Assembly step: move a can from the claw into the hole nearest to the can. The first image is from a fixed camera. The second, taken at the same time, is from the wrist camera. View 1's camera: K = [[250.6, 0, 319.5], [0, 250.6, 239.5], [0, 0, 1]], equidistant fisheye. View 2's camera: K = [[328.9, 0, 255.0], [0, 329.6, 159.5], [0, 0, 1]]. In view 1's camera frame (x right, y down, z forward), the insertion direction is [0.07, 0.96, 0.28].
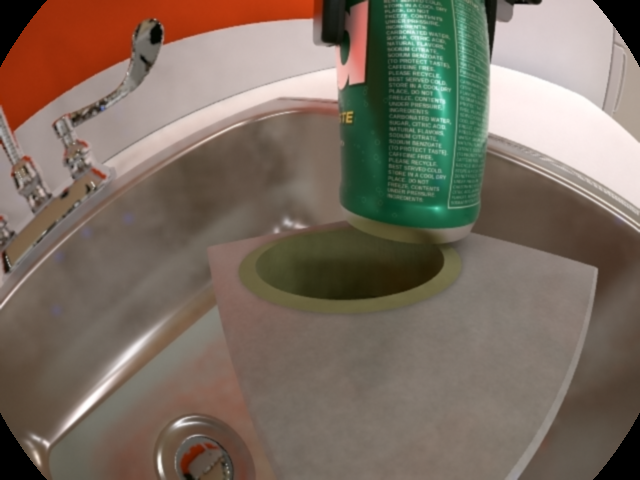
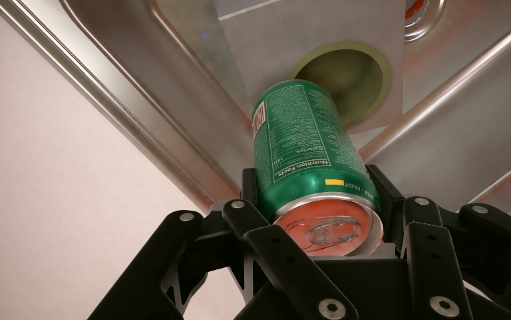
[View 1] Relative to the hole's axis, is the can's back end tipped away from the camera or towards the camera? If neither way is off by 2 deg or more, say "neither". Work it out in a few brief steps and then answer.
If it were straight, the can would be seen about 79° from end-on
It's seen about 71° from end-on
Its back end leans 79 - 71 = 8° towards the camera, so its leading end points away from the camera
Answer: Towards
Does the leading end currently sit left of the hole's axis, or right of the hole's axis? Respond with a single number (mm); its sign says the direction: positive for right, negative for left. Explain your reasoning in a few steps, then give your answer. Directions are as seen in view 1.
Leading end at (407, 216), hole at (349, 252)
Gap along the axis ≈ 7.2 mm
Pushed straight in, it lands at (407, 233)
Its miss has a component of 57.6 px right
Scale that way ≈ 2.76 px/mm
Offset = 57.6 / 2.76 = 20.9 mm
Answer: 20.9
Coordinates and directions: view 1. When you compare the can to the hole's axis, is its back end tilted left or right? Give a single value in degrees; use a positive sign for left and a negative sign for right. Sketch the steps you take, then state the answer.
Leading end at (407, 216)
50 mm back along its center line: (414, 85)
If it were straight, that would be at (401, 89)
The difference has a component of 10.9 px right
At about 2.65 px/mm, that's 10.9 / 2.65 = 4.1 mm
Its back end leans asin(4.1 / 50) = 5° that way, so its leading end points left
Answer: -5
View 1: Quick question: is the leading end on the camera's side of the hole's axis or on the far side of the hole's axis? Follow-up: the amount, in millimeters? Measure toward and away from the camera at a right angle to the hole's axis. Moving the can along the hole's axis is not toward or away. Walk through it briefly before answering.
View 1: leading end at (407, 216), hole at (349, 252)
View 2: leading end at (292, 115), hole at (335, 91)
Let g be the gap along the axis, d the offset away from view 1's camera, and s the offset to the right in view 1
s ≈ 20.8 mm
In view 1 it looks 13.3 mm out along the axis: 0.94 g + 0.33 d - 0.05 s = 13.3
In view 2 it looks -30.7 mm across the axis (right is positive): -0.76 d - 0.65 s = -30.7
Solving: g = 7.3 mm, d = 22.6 mm
Answer: Far side, 22.6 mm
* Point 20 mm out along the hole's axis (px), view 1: (346, 190)
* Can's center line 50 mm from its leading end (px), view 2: (303, 162)
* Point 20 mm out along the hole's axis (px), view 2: (342, 111)
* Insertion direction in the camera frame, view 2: [-0.05, -0.73, 0.68]
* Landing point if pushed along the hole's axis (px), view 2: (291, 108)
